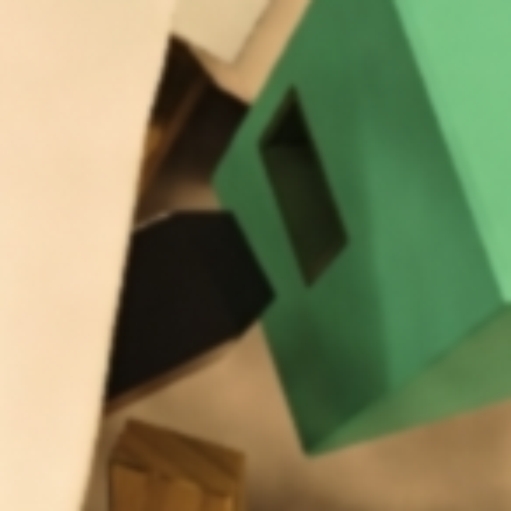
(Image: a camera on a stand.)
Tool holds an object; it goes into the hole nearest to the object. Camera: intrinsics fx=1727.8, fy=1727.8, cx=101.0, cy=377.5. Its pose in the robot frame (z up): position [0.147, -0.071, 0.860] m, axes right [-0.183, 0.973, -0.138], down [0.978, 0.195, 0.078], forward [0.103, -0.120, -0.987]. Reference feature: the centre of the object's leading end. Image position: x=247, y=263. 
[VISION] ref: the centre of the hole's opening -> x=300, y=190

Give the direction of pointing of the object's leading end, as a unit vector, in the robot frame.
[-0.58, 0.76, -0.29]
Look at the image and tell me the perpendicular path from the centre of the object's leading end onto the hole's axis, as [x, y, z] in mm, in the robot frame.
[-3.2, -3.0, -3.7]
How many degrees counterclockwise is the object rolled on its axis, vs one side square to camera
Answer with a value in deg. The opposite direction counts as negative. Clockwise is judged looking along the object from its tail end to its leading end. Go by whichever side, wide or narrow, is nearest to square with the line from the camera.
8
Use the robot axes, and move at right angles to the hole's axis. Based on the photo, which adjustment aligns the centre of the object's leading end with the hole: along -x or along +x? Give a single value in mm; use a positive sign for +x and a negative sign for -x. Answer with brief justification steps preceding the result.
Move down in the image ≈ -4.2 mm, along [0.90, 0.43, -0.02]
Move farther from the camera ≈ 4.0 mm, along [0.13, -0.31, -0.94]
x: -4.2 × 0.9 + 4.0 × 0.13 = -3.3 mm
=> -3.3
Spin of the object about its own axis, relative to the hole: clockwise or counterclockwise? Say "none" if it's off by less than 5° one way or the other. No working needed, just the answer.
none
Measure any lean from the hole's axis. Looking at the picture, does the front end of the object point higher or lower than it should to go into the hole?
higher
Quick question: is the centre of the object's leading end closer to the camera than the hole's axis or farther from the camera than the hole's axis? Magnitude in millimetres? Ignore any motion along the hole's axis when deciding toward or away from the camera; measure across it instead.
4.0 mm closer
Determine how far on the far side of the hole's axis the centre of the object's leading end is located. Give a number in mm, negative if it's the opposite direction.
-4.0
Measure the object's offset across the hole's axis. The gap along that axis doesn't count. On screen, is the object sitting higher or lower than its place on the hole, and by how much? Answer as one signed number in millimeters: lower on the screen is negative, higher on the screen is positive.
-4.2 mm
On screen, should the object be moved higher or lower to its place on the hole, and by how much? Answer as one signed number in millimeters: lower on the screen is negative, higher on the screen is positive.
+4.2 mm
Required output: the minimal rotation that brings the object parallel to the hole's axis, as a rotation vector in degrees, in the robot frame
[-1, -4, -10]
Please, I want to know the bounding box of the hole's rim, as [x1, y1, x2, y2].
[262, 98, 341, 275]
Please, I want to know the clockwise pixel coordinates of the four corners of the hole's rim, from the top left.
x=294, y=98, x=341, y=233, x=306, y=275, x=262, y=150
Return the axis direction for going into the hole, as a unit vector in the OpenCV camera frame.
[0.95, -0.27, 0.19]
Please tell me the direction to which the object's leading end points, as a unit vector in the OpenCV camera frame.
[0.89, -0.44, 0.14]
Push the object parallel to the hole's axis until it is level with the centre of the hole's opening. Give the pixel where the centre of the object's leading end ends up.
x=331, y=240
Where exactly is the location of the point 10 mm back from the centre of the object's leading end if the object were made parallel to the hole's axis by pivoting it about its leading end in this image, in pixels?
x=116, y=298
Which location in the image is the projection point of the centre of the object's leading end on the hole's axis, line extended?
x=218, y=211
